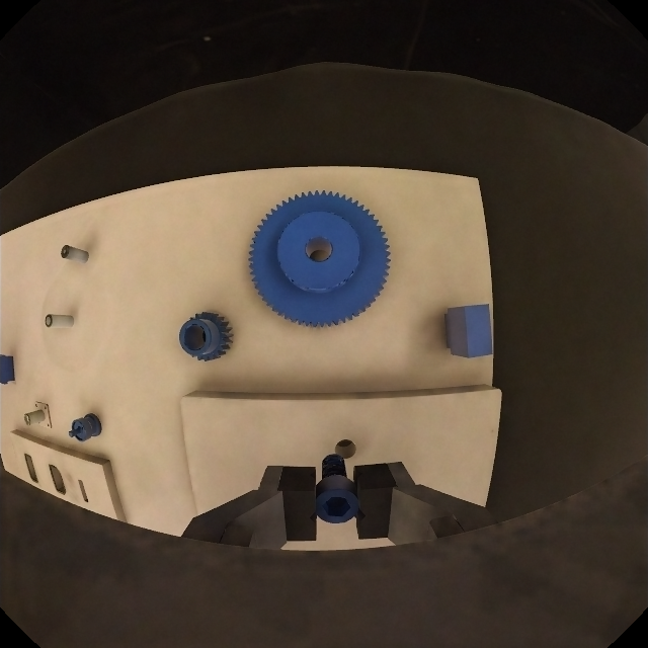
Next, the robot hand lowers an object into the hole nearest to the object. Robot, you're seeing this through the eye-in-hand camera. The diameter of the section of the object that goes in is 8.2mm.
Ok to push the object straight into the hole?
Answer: No. Shift the object 5 mm right and 5 mm farther from the camera. Then slide it straight in.
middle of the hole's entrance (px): [345, 449]
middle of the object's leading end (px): [333, 463]
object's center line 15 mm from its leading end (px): [334, 483]
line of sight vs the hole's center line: 24°
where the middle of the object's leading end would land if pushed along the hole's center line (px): [331, 440]
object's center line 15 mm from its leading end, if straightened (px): [334, 483]
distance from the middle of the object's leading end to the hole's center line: 7 mm
